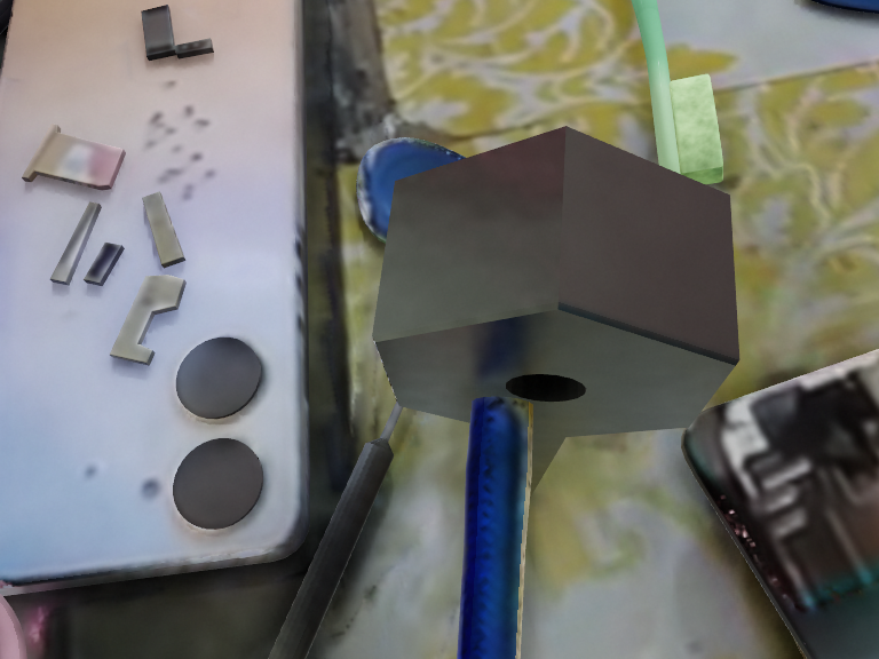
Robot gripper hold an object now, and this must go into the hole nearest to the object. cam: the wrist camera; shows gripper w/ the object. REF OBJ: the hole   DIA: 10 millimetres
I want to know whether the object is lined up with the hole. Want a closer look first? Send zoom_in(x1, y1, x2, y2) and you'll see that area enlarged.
zoom_in(390, 300, 690, 600)
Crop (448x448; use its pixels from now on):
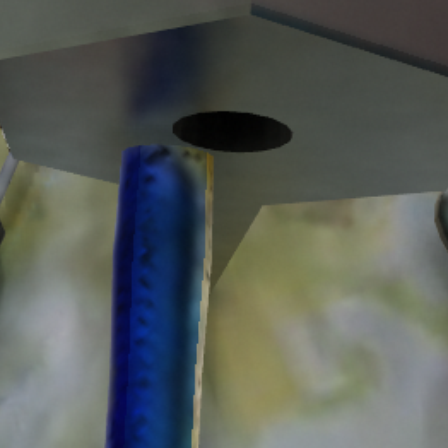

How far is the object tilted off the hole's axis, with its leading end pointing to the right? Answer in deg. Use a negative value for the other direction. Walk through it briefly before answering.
Leading end at (167, 156)
20 mm back along its center line: (154, 396)
If it were straight, that would be at (150, 394)
The difference has a component of 3.1 px to the right
At about 12.49 px/mm, that's 3.1 / 12.49 = 0.2 mm
Its rear end leans asin(0.2 / 20) = 1° that way, so its leading end points to the left
Final answer: -1

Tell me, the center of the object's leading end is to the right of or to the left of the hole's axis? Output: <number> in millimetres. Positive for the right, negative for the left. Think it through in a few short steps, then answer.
Leading end at (167, 156), hole at (231, 132)
Gap along the axis ≈ 1.3 mm
Pushed straight in, it lands at (168, 141)
Its miss has a component of 62.6 px to the left
Scale that way ≈ 11.77 px/mm
Offset = 62.6 / 11.77 = 5.3 mm
Final answer: -5.3

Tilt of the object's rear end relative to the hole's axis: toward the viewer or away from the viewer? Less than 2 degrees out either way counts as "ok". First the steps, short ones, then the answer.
If it were straight, the object would be seen about 72° from end-on
It's seen about 76° from end-on
Its rear end leans 76 - 72 = 4° away from the viewer, so its leading end points toward the viewer
Final answer: Away

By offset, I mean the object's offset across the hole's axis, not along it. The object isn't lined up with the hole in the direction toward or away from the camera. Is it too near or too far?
Too far

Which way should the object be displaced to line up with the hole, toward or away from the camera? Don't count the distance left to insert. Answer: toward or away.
toward
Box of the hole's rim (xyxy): [172, 111, 292, 152]
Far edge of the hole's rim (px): (229, 152)
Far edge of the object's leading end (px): (168, 167)
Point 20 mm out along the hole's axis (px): (220, 377)
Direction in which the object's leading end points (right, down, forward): [0.08, -0.94, 0.33]
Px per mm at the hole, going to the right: 12.0
